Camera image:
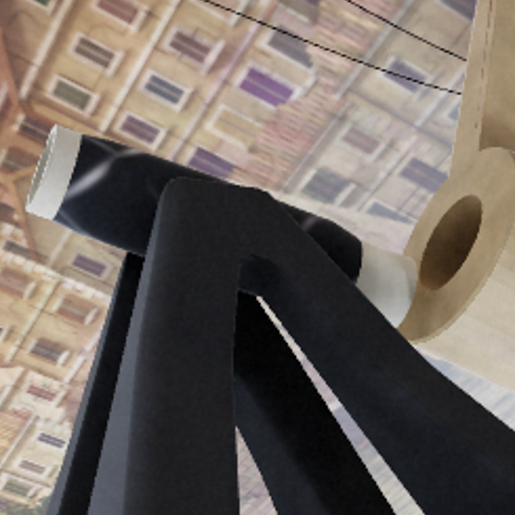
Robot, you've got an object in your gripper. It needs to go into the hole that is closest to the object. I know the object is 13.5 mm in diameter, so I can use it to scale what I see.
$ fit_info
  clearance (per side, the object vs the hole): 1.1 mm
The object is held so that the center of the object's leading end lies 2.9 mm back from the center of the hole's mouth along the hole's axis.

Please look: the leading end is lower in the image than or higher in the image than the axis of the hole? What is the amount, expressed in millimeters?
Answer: lower, 10.3 mm
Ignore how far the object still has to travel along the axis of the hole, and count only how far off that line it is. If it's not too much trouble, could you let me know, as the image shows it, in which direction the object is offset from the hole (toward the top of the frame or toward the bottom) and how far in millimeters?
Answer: Toward the bottom of the frame, 10.3 mm
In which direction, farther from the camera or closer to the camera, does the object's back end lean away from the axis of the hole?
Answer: closer
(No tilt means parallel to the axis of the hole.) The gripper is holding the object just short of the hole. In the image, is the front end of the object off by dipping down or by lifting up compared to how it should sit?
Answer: up
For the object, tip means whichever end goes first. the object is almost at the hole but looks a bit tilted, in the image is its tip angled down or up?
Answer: its tip is angled up.
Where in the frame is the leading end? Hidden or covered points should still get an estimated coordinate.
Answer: [397, 294]
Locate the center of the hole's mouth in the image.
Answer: [449, 242]
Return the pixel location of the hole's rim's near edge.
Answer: [470, 251]
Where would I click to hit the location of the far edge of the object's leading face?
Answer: [383, 286]
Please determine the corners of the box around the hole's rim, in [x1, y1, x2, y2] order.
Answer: [419, 194, 482, 291]
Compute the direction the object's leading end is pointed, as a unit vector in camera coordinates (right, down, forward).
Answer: [0.85, 0.29, 0.44]
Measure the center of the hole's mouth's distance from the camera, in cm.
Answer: 16.2 cm
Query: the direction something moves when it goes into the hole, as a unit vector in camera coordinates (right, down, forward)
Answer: [0.82, 0.40, 0.42]
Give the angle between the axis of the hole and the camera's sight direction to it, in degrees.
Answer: 67 deg
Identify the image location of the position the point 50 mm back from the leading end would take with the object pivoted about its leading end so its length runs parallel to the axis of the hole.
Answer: [74, 133]
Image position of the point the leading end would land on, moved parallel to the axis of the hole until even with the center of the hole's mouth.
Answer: [413, 302]
